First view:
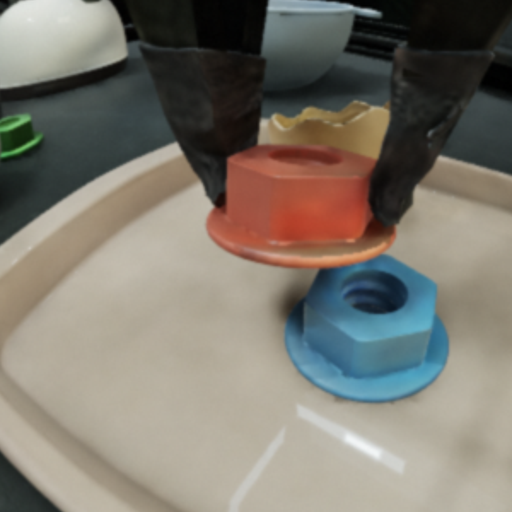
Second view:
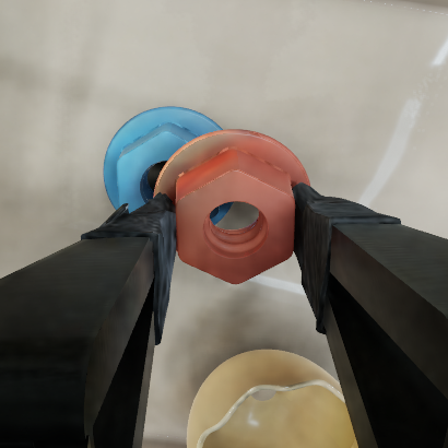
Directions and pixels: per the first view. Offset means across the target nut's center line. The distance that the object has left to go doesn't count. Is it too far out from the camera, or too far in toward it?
Too far out from the camera, 3.2 mm.

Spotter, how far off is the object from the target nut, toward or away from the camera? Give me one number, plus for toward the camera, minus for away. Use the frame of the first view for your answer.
-3.2 mm

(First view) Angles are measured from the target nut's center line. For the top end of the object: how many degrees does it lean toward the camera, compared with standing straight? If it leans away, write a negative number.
-10°

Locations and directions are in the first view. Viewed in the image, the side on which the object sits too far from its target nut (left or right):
Left

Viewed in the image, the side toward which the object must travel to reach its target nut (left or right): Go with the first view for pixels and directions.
Right

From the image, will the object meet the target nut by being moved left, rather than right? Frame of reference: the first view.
No
